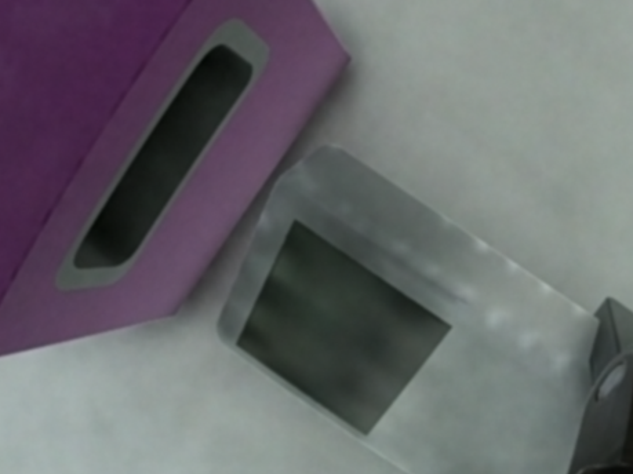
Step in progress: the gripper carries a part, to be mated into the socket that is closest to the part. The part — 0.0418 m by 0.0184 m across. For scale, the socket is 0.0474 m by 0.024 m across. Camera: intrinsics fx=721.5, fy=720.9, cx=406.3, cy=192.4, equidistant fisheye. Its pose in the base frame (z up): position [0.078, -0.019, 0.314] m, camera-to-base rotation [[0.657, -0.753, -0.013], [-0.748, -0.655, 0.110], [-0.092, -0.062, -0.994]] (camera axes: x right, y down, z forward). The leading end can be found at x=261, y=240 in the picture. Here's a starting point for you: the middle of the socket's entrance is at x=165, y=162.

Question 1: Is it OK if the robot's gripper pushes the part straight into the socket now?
Not yet. Turn the part 33.2 degrees clockwise, as seen from its back end. Then push it straight in.

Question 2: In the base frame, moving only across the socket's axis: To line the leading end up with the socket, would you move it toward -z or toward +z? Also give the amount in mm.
0 mm

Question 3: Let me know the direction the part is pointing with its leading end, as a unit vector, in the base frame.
[-0.13, 0.99, 0.02]

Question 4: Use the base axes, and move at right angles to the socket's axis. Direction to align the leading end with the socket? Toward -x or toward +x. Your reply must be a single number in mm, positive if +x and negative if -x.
0

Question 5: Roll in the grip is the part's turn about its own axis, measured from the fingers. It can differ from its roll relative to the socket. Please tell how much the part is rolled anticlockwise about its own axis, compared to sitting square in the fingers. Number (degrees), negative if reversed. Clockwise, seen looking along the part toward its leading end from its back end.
19.8

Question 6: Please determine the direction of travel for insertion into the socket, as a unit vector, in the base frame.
[-0.10, 0.99, 0.00]

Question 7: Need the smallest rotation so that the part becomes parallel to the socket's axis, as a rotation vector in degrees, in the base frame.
[-1, 0, -1]

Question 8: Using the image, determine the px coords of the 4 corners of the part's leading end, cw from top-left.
x=274, y=173, x=325, y=134, x=252, y=289, x=206, y=335

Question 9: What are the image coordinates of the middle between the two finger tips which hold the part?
x=563, y=431

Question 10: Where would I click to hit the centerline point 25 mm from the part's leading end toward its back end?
x=381, y=323

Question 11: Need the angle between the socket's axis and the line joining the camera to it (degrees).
66.8

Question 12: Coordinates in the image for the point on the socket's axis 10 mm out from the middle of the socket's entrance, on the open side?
x=205, y=194

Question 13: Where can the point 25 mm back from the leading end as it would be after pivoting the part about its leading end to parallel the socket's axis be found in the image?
x=379, y=326

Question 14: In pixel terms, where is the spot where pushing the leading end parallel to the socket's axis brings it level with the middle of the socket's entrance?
x=163, y=164
